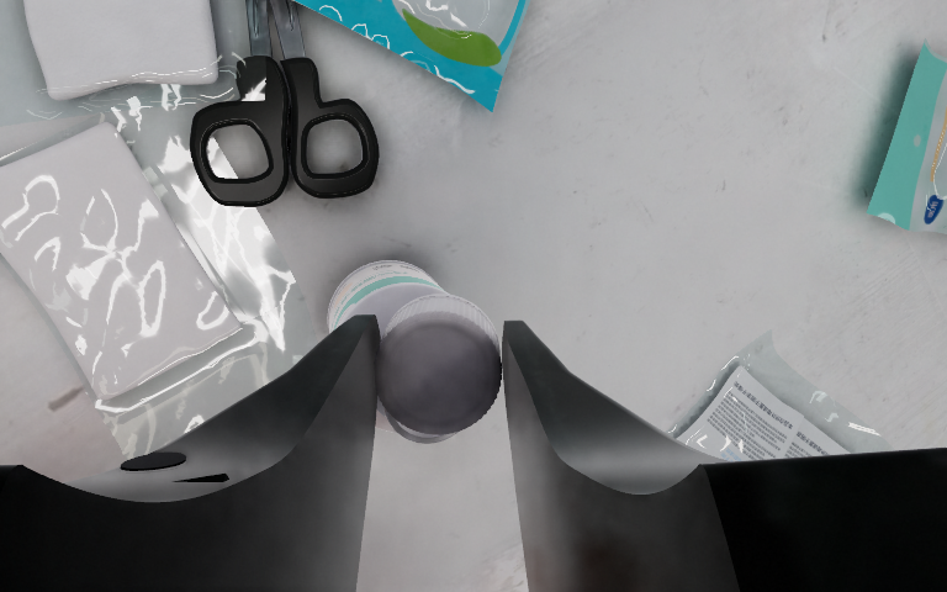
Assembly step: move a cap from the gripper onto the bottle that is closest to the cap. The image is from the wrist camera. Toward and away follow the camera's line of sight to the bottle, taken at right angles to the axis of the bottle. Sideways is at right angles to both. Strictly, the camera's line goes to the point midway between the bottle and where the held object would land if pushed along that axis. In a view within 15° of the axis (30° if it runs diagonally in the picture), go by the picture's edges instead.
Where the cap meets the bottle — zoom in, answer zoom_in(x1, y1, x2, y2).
zoom_in(250, 170, 620, 540)
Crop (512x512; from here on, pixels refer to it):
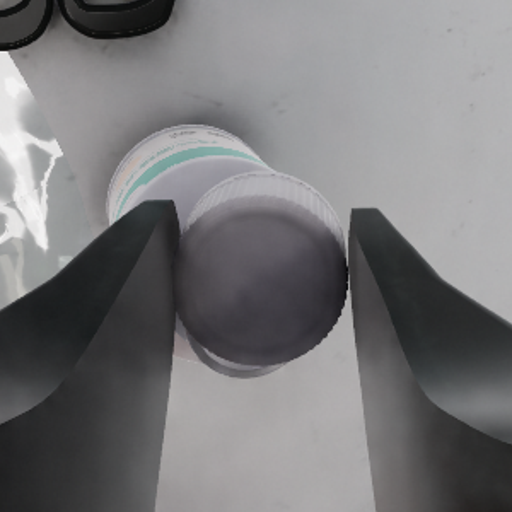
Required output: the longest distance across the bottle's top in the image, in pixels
131 px
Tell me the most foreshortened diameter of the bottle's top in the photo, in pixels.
121 px
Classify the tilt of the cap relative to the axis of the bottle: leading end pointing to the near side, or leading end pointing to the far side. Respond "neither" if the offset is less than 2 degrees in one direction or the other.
far side
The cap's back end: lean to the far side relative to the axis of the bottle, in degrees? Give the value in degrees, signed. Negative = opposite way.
-7
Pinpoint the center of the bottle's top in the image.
[249, 317]
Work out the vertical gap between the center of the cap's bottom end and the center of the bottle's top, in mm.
3.2 mm
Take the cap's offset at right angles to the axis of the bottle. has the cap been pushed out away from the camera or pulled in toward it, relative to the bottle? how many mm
pulled in toward the camera, 10.2 mm
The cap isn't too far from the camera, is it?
No, it isn't.
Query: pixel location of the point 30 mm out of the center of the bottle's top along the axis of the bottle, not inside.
[283, 382]
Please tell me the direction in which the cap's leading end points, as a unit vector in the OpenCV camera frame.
[-0.01, -0.17, 0.99]
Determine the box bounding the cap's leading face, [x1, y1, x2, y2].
[181, 170, 344, 329]
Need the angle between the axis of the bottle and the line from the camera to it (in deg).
21 degrees
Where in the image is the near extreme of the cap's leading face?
[222, 180]
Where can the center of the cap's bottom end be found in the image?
[263, 251]
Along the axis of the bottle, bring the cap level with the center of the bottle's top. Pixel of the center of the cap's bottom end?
[260, 246]
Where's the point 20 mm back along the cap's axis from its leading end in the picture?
[258, 283]
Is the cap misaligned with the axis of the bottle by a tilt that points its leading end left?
no
